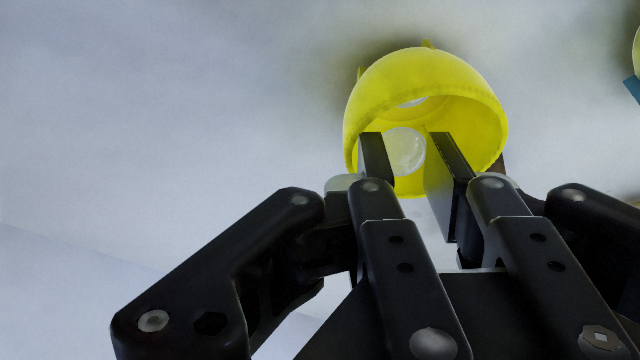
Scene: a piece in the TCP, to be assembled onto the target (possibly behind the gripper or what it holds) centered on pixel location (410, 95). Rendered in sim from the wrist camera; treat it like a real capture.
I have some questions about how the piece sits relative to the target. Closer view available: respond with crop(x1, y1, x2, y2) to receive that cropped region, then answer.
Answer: crop(330, 40, 470, 180)
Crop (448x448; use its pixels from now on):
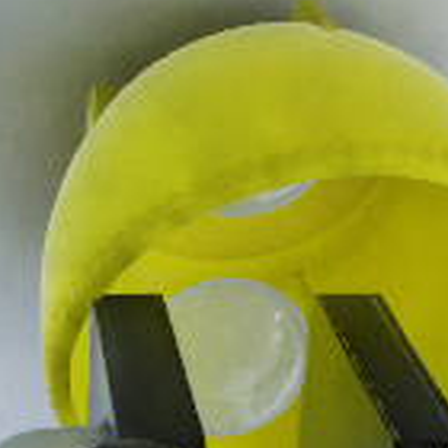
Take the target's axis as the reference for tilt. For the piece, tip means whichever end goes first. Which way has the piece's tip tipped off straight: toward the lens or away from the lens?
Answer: Away from the lens, by 12°.
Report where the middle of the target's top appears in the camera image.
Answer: (258, 177)
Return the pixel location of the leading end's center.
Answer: (219, 345)
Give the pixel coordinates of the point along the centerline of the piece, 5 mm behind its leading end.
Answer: (226, 373)
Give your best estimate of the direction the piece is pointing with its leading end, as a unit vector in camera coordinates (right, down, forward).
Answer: [-0.02, -0.65, 0.76]
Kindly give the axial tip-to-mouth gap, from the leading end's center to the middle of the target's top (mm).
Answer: 24
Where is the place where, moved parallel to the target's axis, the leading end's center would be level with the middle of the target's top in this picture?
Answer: (181, 195)
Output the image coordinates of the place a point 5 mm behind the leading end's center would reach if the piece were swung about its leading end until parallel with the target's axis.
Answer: (228, 379)
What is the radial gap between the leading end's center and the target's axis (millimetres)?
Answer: 9
